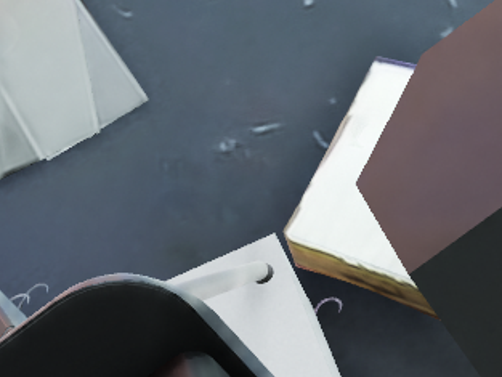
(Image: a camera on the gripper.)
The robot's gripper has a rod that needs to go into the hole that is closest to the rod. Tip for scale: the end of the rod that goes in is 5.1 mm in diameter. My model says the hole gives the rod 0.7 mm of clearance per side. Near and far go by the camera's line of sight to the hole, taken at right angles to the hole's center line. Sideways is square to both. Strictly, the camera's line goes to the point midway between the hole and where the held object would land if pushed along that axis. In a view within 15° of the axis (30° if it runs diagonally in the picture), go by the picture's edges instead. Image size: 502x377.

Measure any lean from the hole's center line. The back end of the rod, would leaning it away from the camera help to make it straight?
Yes
